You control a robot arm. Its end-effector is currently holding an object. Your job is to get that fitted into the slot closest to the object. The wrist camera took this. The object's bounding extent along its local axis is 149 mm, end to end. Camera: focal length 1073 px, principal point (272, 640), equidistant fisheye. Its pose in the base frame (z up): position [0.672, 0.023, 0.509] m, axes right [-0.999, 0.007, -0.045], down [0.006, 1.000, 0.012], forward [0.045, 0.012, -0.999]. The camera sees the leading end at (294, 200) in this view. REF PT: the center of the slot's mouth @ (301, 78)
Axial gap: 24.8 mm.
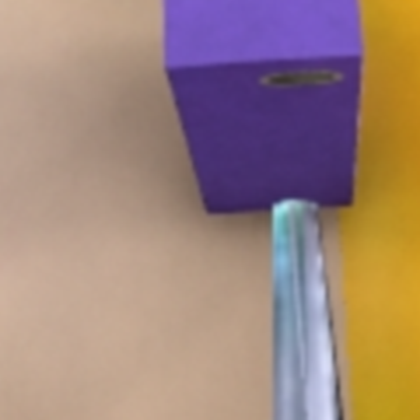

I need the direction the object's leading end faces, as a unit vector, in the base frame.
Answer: [0.04, -1.00, 0.08]

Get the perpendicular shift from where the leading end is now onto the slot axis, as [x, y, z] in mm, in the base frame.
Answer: [-2.7, -0.1, 0.2]

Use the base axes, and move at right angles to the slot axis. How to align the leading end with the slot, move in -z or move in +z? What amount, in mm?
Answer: 0.2 mm +z
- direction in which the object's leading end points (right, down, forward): [-0.05, -0.99, -0.09]
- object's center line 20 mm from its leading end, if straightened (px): (301, 307)
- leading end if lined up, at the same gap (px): (310, 199)
